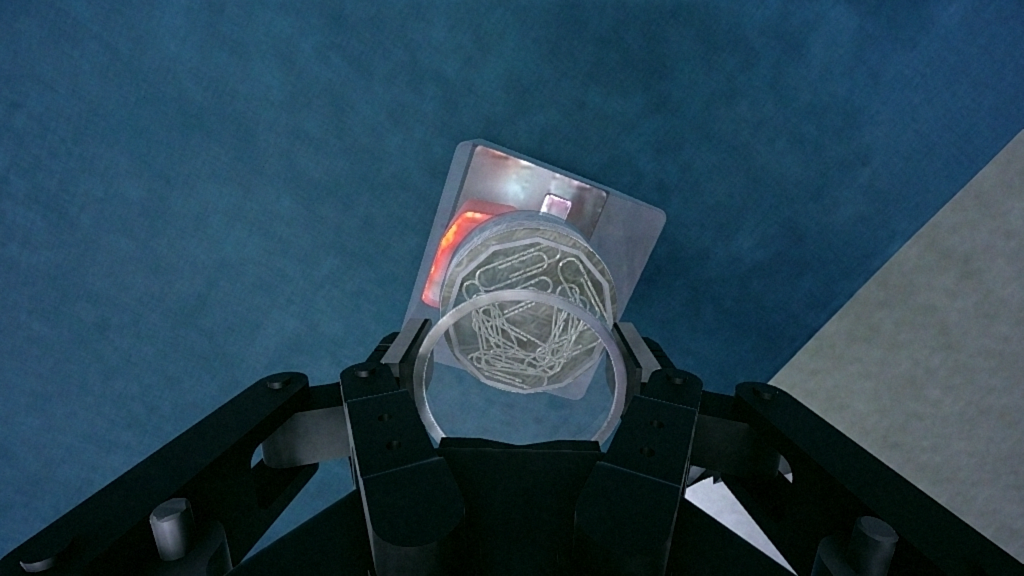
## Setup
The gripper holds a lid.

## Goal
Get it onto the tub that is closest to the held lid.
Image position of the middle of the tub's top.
(530, 320)
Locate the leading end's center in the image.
(519, 370)
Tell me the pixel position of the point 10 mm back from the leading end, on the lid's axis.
(519, 387)
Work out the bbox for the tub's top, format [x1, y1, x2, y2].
[446, 238, 613, 393]
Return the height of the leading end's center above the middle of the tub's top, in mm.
10
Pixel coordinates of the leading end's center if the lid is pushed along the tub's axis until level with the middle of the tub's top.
(518, 355)
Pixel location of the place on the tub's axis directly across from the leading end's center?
(532, 333)
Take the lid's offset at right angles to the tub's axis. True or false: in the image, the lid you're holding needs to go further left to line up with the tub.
False
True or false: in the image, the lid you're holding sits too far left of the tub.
True
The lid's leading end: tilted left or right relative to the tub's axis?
Right
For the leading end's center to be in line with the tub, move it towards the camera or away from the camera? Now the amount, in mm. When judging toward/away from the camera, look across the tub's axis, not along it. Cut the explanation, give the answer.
12 mm towards
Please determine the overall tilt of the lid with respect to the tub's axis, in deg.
4
